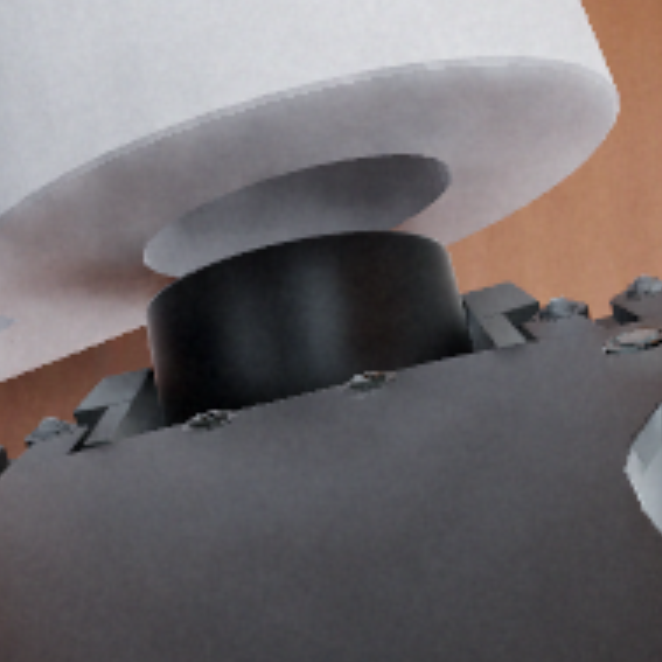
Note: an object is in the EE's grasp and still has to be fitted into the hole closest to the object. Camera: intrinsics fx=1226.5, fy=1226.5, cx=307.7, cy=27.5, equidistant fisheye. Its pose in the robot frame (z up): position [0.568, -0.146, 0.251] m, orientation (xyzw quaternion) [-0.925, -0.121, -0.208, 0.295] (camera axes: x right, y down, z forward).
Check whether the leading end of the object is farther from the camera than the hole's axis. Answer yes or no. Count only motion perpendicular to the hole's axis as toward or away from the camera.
Yes

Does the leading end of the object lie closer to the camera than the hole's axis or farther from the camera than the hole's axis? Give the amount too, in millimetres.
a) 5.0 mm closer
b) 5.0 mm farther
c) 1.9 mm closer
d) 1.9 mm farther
b

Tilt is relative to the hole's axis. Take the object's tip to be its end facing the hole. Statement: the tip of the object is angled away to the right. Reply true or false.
true

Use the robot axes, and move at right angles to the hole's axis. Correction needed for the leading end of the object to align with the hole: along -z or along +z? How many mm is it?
5.7 mm +z

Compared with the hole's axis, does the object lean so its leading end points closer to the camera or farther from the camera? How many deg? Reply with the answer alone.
4° farther

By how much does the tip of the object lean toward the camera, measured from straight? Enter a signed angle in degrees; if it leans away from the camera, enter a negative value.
-4°

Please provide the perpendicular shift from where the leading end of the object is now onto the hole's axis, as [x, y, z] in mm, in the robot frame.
[-0.3, -0.1, 5.7]

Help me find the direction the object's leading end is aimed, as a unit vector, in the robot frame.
[-0.32, 0.95, -0.02]

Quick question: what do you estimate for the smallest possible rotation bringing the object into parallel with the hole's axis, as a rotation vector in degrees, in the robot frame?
[1, 1, 5]
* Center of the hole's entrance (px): (299, 221)
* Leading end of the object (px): (297, 288)
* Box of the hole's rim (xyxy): [143, 154, 452, 277]
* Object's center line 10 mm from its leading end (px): (312, 356)
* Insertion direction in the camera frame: [-0.27, -0.87, 0.42]
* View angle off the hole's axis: 74°
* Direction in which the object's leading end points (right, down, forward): [-0.20, -0.85, 0.48]
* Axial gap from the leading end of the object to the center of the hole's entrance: 7.8 mm
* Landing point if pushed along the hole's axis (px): (283, 236)
